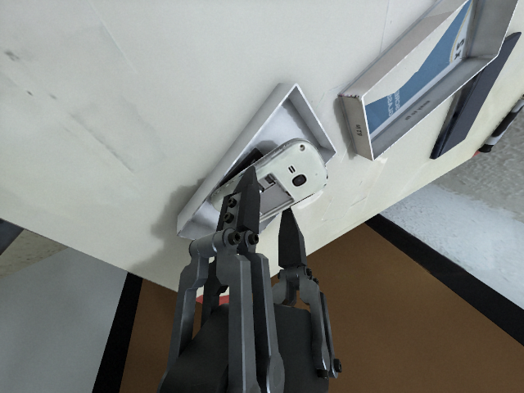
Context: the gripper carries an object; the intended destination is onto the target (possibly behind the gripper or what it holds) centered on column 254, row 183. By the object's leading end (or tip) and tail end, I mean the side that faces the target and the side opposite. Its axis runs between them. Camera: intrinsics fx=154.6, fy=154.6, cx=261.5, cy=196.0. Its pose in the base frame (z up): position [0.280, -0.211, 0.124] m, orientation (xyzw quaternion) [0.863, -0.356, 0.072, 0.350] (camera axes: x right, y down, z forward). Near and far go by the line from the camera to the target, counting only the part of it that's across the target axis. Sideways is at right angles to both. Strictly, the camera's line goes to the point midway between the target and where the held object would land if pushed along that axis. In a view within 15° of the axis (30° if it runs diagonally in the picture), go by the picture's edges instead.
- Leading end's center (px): (267, 185)
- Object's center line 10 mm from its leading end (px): (269, 192)
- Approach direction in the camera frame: [-0.37, -0.55, 0.74]
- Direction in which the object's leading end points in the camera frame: [-0.14, -0.69, 0.71]
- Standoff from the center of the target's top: 1.81 cm
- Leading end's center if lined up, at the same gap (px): (260, 192)
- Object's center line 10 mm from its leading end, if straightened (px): (272, 190)
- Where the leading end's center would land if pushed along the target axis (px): (260, 176)

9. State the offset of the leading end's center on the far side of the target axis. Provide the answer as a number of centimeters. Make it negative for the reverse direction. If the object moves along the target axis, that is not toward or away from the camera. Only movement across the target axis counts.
-0.26

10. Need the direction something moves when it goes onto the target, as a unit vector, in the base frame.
[0.00, 0.00, -1.00]

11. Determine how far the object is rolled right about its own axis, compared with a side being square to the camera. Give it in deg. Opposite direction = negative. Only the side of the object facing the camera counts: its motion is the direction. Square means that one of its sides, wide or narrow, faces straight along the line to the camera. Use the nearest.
-22

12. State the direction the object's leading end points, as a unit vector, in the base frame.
[0.27, -0.04, -0.96]

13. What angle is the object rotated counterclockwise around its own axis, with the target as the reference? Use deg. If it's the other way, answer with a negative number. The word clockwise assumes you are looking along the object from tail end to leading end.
0

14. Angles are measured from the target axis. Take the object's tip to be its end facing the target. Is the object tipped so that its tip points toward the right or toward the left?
Its tip points toward the right.

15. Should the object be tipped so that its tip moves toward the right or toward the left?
Its tip should move toward the left.

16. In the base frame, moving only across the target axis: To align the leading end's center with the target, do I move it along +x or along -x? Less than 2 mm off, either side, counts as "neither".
-x

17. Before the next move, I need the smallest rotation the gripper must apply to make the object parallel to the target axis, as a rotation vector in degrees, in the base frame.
[2, 15, 0]

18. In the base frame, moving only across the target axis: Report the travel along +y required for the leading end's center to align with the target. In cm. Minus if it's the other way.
-0.13
